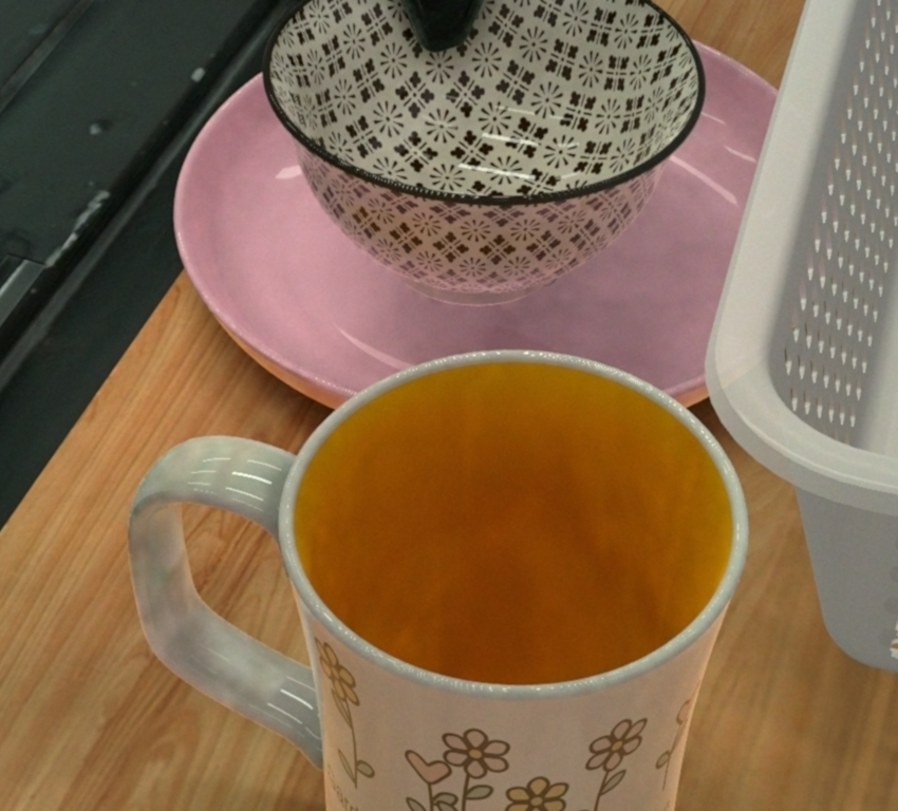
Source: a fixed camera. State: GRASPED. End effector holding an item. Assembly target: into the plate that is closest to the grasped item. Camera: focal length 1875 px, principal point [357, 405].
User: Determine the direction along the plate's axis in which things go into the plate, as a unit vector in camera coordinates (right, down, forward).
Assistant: [0.04, 0.71, 0.70]
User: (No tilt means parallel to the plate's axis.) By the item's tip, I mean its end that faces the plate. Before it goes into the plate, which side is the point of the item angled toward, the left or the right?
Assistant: It's angled toward the left.
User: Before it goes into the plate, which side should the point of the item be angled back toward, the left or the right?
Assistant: It should be angled back toward the right.
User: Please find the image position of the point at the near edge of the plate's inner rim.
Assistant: [503, 414]
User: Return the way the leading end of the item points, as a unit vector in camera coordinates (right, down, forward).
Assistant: [-0.01, 0.73, 0.68]
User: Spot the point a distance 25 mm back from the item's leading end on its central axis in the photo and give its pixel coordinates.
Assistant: [476, 178]
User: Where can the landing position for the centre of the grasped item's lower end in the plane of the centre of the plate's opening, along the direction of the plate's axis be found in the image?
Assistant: [471, 259]
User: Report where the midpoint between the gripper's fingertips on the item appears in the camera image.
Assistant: [472, 34]
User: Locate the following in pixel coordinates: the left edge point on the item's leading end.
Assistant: [381, 245]
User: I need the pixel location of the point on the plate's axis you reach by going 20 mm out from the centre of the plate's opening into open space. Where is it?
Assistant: [505, 132]
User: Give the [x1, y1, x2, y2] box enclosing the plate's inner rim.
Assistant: [182, 9, 833, 411]
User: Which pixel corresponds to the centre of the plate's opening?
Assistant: [504, 186]
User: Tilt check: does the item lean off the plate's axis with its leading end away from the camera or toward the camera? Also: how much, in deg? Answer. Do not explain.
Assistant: 2 degrees toward
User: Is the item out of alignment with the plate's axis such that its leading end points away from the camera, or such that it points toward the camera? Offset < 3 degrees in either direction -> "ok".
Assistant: ok
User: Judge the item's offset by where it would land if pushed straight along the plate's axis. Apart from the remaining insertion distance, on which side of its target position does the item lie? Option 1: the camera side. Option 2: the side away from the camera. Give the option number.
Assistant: 1
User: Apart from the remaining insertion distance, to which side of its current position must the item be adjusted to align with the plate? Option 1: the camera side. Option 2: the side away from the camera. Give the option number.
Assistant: 2
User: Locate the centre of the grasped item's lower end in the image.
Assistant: [472, 249]
